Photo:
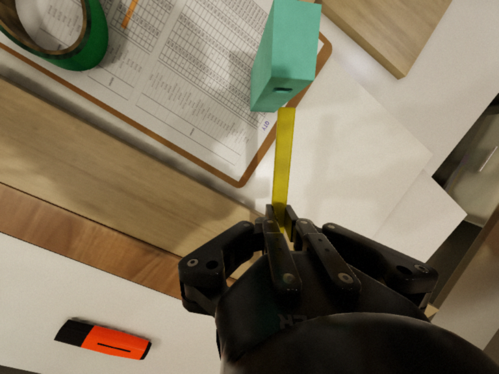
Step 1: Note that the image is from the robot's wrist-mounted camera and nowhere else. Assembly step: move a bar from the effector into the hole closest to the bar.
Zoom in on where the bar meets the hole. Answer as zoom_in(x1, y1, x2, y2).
zoom_in(240, 80, 340, 180)
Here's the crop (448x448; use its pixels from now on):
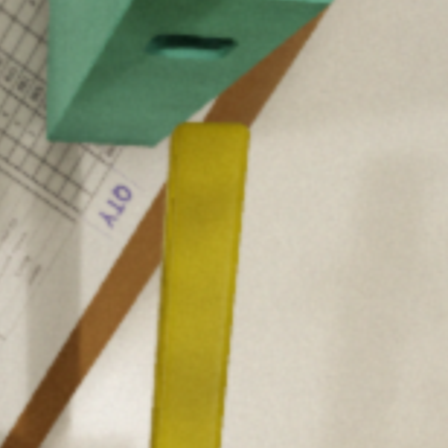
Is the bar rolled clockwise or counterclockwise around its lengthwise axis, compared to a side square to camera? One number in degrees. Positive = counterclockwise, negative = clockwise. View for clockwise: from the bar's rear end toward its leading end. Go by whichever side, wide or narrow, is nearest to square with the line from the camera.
-10.0
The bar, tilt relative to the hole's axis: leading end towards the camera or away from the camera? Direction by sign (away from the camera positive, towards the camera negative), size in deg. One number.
-3.3
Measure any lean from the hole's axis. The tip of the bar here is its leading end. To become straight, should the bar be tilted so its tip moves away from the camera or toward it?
It should be tilted so its tip moves away from the camera.
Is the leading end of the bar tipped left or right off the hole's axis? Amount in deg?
right, 0.9°
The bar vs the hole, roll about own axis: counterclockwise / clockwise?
counterclockwise
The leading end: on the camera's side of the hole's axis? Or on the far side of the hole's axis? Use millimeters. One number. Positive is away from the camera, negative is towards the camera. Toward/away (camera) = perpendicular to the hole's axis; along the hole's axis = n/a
2
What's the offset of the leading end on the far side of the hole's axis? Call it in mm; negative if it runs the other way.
2
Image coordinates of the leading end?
[210, 124]
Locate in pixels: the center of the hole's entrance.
[190, 47]
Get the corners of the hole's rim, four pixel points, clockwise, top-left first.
[156, 32], [243, 39], [221, 60], [139, 54]
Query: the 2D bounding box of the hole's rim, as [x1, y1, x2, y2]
[139, 32, 243, 60]
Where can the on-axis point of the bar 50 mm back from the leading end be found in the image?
[189, 379]
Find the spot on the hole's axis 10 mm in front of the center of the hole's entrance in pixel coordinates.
[186, 104]
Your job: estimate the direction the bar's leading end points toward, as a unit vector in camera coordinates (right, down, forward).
[0.02, -0.96, -0.27]
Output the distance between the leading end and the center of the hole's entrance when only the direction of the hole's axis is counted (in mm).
13 mm
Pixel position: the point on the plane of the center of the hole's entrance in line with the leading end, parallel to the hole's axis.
[214, 49]
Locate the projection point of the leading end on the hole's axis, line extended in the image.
[185, 123]
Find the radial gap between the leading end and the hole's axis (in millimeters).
5 mm
